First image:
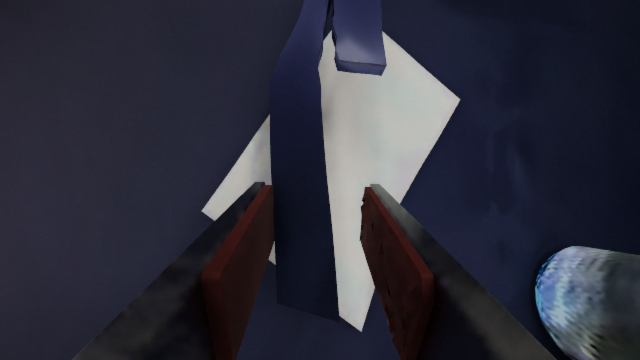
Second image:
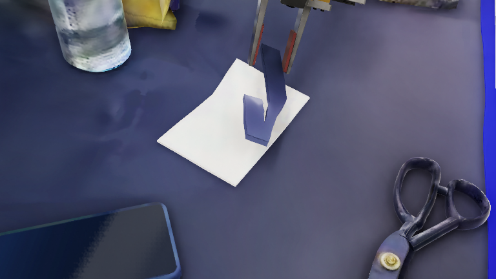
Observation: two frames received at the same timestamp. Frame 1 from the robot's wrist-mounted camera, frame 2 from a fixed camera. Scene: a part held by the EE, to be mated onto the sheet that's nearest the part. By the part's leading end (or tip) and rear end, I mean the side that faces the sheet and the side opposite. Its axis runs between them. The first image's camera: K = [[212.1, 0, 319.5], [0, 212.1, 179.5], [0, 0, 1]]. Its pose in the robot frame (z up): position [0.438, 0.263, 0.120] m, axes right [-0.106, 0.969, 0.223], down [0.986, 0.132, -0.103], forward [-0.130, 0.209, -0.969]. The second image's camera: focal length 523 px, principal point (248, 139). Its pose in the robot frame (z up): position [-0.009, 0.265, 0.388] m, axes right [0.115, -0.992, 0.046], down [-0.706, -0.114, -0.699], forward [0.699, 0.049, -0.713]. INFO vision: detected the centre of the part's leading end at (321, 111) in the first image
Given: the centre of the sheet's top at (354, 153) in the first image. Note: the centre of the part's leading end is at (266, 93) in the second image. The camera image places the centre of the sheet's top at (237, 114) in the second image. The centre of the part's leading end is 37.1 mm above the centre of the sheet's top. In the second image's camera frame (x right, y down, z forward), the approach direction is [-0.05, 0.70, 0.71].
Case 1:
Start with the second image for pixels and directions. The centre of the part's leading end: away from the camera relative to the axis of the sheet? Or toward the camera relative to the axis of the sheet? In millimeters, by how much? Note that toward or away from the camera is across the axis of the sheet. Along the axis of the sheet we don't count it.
toward, 6.0 mm
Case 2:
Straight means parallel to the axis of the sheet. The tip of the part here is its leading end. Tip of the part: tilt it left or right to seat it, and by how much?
Right by 13°
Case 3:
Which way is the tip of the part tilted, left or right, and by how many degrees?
Left, 13 degrees
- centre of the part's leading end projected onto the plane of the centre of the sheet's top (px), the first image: (306, 138)
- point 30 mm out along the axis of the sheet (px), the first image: (378, 139)
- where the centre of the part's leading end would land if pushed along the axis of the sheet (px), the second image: (263, 120)
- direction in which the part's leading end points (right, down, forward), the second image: [-0.27, 0.67, 0.70]
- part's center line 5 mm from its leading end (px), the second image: (267, 90)
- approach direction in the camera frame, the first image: [-0.22, 0.10, 0.97]
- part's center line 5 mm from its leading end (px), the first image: (321, 106)
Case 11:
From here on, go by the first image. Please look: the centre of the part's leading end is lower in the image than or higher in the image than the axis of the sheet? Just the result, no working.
higher
